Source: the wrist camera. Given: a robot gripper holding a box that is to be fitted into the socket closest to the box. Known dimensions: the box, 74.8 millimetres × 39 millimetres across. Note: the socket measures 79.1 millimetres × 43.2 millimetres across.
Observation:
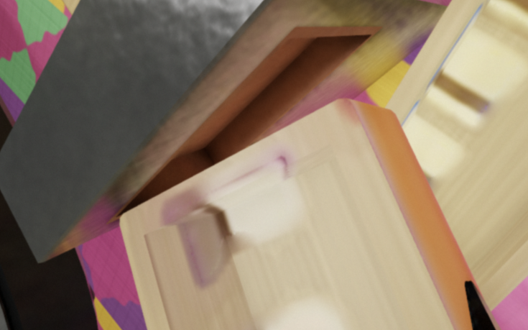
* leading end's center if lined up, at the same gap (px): (261, 156)
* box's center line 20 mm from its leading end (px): (284, 227)

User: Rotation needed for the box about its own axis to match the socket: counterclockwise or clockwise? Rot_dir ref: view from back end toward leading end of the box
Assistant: counterclockwise

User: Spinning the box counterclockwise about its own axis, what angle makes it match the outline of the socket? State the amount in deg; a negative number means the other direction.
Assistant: 11
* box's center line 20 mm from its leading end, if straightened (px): (298, 219)
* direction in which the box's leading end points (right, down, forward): [-0.37, -0.89, 0.25]
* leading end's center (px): (259, 159)
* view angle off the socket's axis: 77°
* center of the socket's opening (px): (242, 127)
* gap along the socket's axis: 10.0 mm

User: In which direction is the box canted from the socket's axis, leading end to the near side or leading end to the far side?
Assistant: far side

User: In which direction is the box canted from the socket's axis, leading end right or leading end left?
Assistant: right

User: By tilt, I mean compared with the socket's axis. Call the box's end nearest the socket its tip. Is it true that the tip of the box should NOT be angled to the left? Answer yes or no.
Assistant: no

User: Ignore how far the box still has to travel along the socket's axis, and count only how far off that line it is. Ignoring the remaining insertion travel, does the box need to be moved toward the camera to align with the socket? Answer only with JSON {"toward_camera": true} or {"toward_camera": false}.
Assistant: {"toward_camera": true}
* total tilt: 13°
